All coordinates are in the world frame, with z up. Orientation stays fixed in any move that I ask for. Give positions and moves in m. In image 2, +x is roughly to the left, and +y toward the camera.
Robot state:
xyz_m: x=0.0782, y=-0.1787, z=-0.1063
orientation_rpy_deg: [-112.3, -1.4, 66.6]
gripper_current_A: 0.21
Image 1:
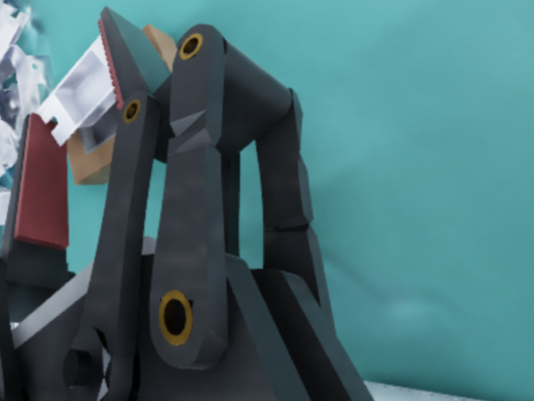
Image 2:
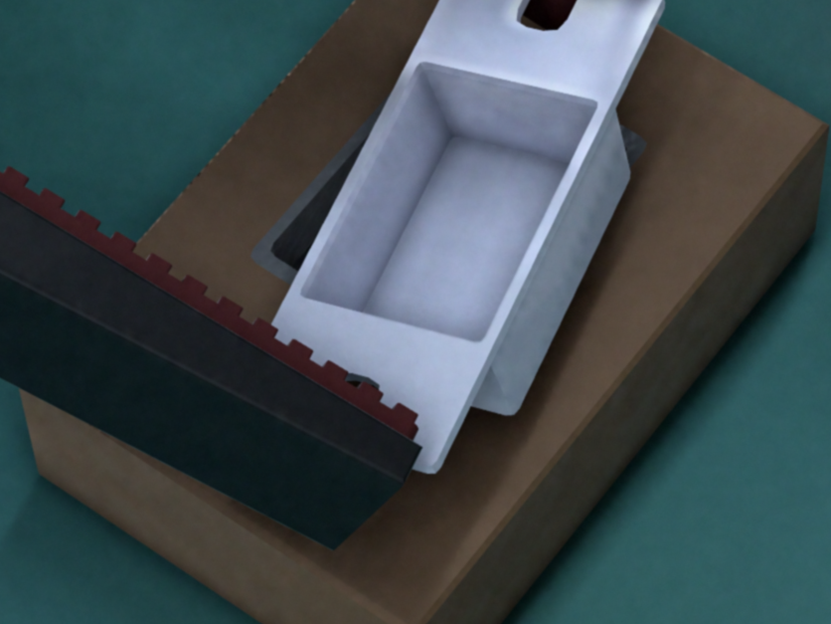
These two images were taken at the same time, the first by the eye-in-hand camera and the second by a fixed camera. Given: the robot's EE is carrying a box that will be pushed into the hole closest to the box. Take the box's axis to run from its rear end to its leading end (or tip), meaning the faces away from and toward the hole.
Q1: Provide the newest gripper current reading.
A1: 0.21 A

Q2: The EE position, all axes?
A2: x=0.0782, y=-0.1787, z=-0.1063

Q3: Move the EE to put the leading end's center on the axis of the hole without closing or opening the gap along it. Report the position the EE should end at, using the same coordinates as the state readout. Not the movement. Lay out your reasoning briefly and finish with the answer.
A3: Now at x=0.0782, y=-0.1787, z=-0.1063
Move by x=0.0038, y=-0.0129, z=0.0000
x: 0.0782 + 0.0038 = 0.0820
y: -0.1787 - 0.0129 = -0.1916
z: -0.1063 + 0.0000 = -0.1063
Final answer: x=0.0820, y=-0.1916, z=-0.1063
